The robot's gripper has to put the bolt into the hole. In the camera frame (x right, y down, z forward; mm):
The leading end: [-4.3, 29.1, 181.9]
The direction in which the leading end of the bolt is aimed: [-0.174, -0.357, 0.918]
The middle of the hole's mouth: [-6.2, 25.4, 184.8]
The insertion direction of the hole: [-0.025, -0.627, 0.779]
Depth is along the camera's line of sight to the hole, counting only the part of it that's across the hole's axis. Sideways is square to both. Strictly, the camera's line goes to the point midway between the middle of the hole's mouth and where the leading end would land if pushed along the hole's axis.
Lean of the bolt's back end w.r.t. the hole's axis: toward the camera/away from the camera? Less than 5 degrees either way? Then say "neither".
Toward
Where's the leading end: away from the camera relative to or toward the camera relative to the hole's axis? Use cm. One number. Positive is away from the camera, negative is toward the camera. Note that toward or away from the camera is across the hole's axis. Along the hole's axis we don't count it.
0.11
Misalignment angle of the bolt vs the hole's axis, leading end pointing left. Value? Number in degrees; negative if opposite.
8
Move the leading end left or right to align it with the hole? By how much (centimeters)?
Left, 0.18 cm
